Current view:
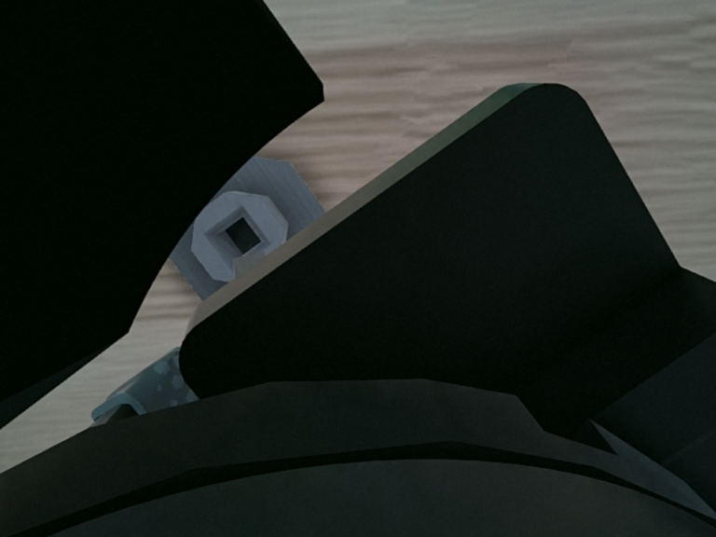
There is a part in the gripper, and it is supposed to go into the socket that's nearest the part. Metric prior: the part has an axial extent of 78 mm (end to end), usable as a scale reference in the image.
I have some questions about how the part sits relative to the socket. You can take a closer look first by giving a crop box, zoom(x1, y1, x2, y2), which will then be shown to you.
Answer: zoom(180, 180, 360, 360)
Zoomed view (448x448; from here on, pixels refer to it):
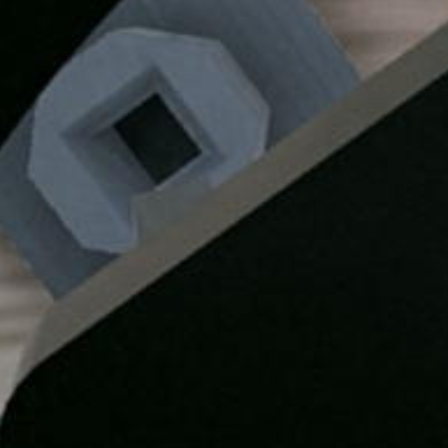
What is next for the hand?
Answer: Swing the part's rear end 9° left and 13° up in the image, pivoting on its leading end. Turn it 23° counterclockwise, as seen from its rear end. Move the part 7 mm left and 4 mm up in the image. Then push it straight in.
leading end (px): (179, 215)
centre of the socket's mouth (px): (143, 147)
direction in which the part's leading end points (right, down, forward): [-0.19, -0.35, 0.92]
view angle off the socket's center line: 9°
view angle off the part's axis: 20°
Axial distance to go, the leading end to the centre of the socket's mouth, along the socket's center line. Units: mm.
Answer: Can't tell exactly when looking along the axis: roughly 19 to 40 mm. A look from the side would settle it.
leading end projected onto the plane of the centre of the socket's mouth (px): (205, 187)
